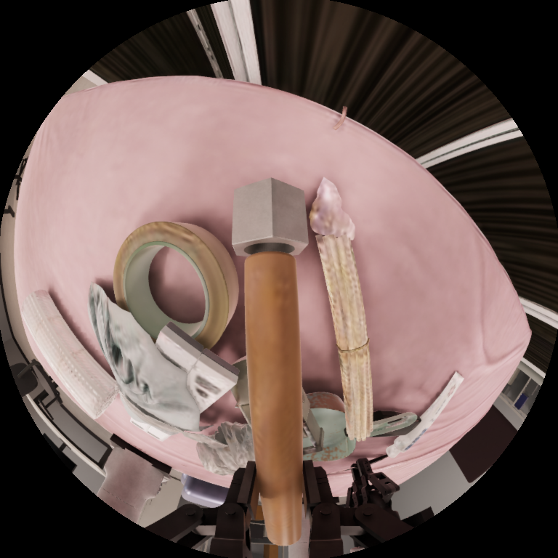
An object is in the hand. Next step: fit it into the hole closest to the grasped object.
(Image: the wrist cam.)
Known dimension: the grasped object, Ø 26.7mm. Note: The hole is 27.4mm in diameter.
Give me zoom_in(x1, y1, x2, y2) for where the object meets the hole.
zoom_in(150, 210, 400, 460)
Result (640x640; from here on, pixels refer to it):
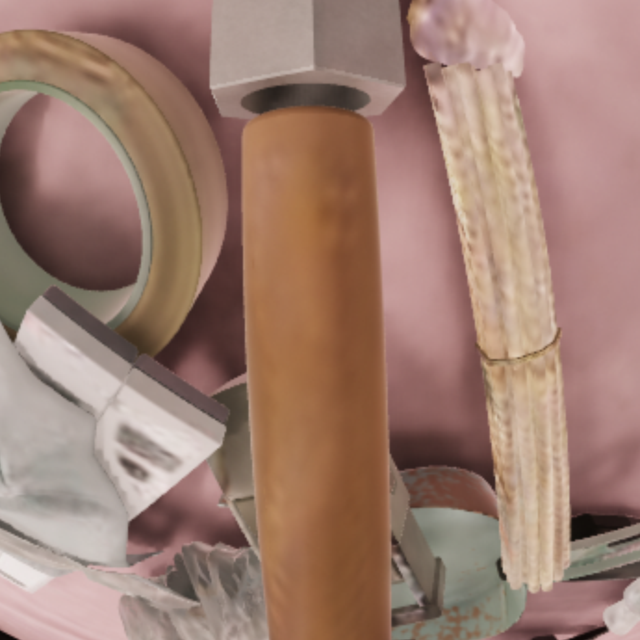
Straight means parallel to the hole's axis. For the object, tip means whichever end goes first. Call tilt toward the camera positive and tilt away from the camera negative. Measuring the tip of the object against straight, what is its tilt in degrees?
-6°
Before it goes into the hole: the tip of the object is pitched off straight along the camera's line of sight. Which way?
Away from the lens
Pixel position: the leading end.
(307, 125)
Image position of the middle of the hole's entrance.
(305, 102)
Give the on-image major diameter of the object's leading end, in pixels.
130 px
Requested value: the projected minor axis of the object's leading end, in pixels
42 px
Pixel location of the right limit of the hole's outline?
(370, 101)
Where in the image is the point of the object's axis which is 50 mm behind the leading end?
(316, 377)
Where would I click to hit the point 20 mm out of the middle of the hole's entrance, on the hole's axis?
(308, 198)
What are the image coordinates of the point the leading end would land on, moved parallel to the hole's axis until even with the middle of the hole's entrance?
(307, 100)
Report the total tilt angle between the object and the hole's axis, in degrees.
6°
